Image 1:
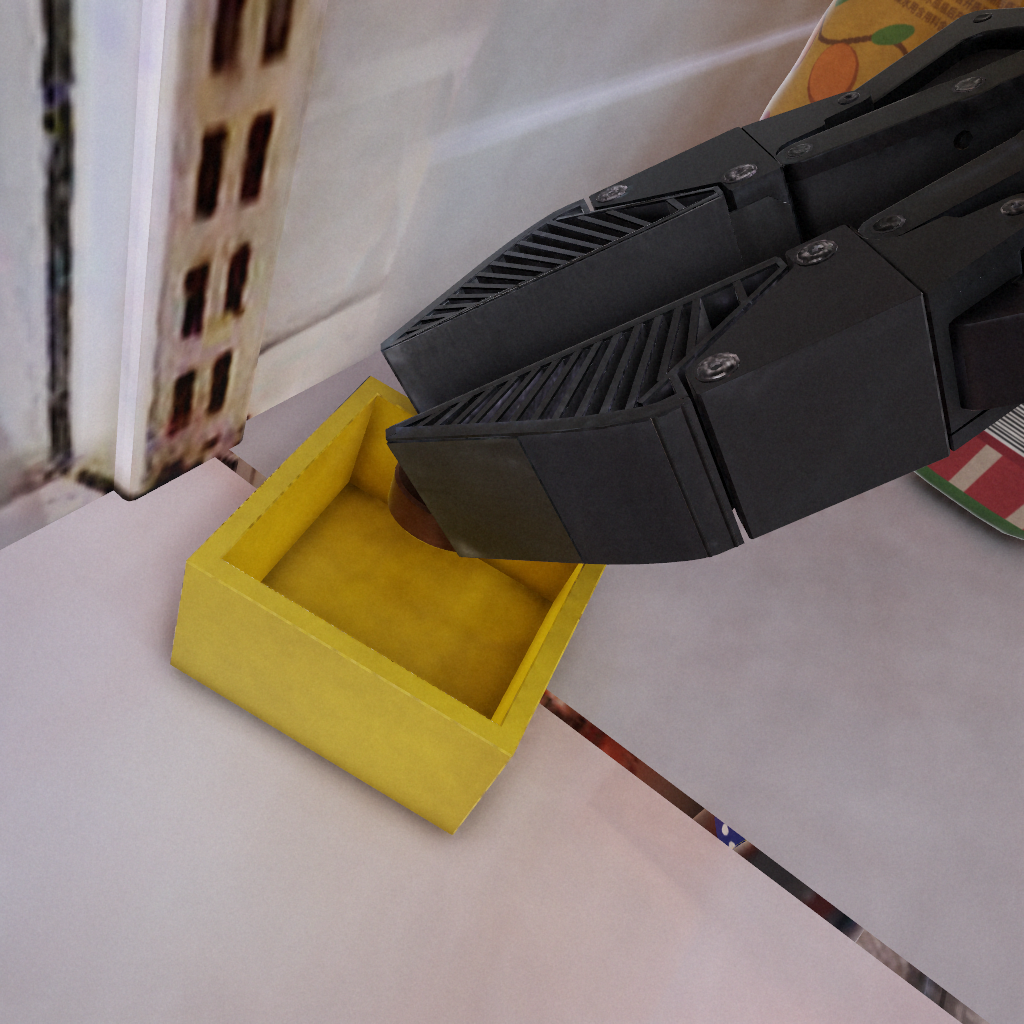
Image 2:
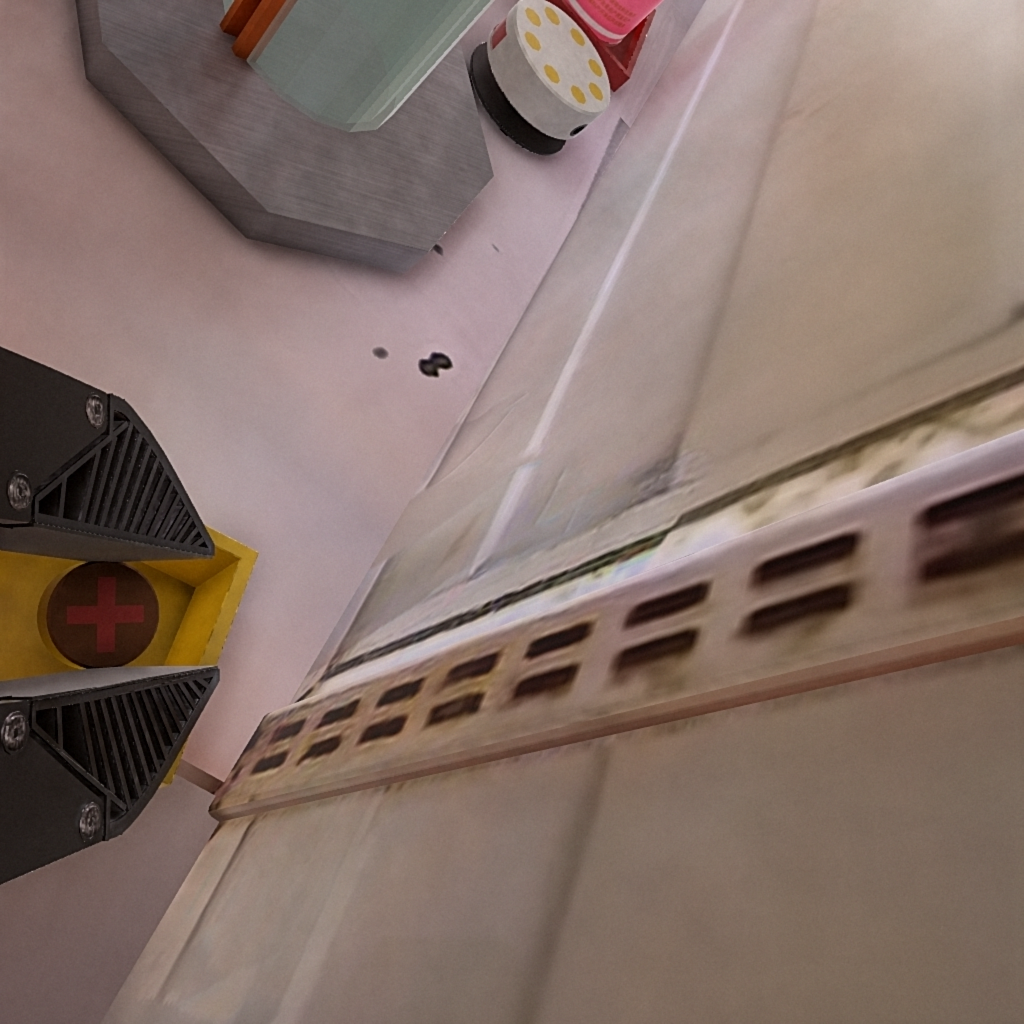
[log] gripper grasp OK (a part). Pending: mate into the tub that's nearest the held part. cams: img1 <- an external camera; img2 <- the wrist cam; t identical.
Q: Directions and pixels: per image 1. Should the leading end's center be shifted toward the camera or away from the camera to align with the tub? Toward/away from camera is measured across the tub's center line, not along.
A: Toward
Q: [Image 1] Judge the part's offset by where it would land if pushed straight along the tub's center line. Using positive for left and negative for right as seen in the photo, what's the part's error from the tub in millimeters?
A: -1.0 mm
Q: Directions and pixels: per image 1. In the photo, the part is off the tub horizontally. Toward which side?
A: The right side
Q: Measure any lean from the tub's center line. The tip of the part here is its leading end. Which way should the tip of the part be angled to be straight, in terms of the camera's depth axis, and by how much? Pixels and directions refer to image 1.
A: Away from the camera, 12°
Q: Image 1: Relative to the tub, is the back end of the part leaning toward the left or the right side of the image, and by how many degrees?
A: Toward the left side, 6 degrees
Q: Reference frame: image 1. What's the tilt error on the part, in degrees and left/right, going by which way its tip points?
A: 6° right
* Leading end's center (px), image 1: (450, 513)
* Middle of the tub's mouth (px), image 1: (432, 540)
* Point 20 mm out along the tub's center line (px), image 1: (465, 466)
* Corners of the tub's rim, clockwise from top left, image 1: (377, 393), (603, 526), (500, 725), (220, 557)
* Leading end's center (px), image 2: (93, 615)
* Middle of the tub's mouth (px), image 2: (96, 606)
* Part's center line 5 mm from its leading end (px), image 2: (102, 614)
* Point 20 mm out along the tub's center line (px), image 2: (129, 581)
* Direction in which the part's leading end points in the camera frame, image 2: [-0.69, 0.11, 0.71]
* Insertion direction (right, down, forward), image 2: [-0.65, 0.33, 0.69]
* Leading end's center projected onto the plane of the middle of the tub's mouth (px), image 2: (87, 620)
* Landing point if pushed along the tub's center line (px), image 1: (443, 528)
